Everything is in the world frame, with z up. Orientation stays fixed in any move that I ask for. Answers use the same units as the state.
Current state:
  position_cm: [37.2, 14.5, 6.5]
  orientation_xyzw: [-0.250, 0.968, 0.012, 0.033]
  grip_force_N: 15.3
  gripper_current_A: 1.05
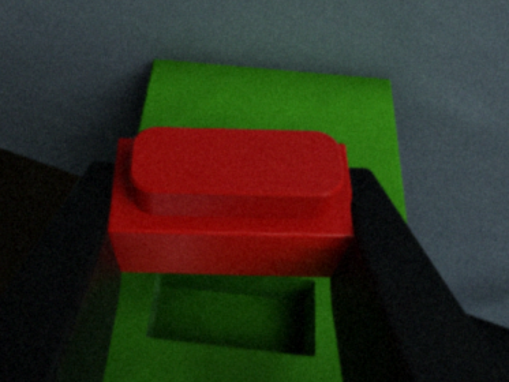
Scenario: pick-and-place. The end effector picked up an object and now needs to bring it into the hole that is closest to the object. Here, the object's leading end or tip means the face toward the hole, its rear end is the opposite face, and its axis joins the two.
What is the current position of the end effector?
[37.2, 14.5, 6.5]
